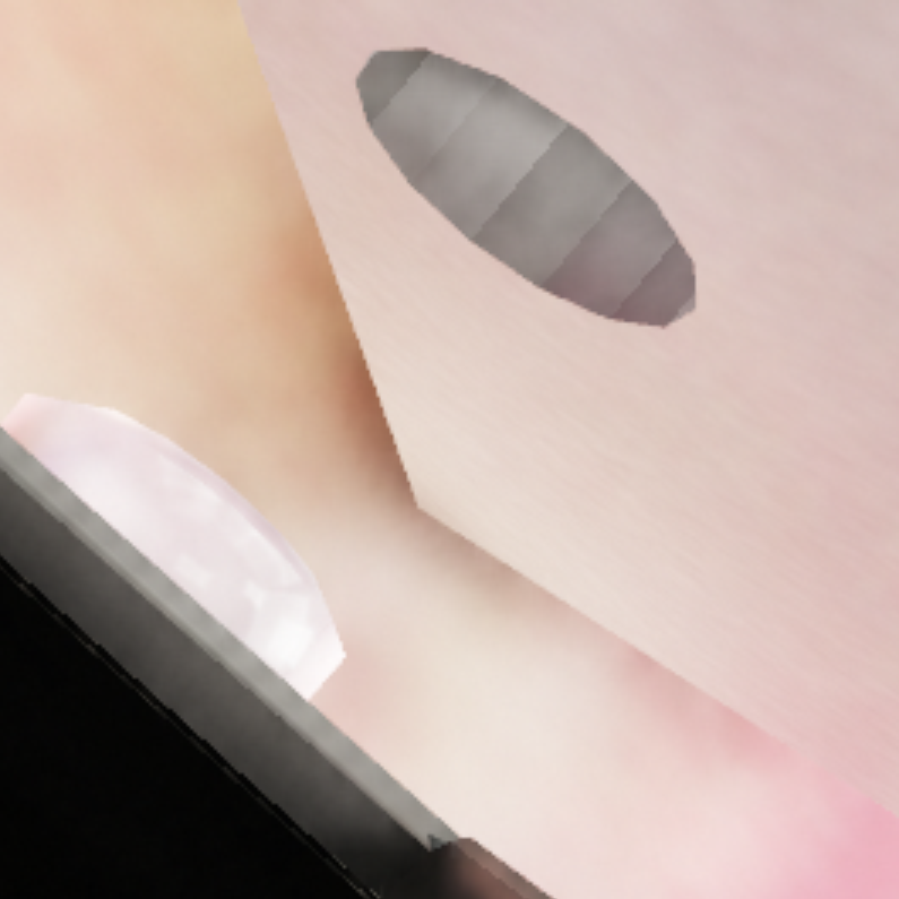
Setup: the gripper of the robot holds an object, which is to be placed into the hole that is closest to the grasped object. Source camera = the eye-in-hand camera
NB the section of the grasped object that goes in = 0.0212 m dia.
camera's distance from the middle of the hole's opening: 13.5 cm
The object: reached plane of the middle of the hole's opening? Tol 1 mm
no
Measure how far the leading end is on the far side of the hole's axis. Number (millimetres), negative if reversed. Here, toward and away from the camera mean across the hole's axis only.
-13
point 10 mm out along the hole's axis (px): (398, 338)
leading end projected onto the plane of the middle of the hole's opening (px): (548, 87)
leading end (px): (198, 507)
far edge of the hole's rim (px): (474, 244)
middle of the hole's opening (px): (521, 191)
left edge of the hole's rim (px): (358, 64)
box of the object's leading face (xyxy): [43, 371, 362, 638]
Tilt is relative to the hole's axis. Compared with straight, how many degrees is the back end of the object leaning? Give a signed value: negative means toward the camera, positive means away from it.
-4°
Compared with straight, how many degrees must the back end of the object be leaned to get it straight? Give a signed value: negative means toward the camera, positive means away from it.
+4°
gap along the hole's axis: 26 mm
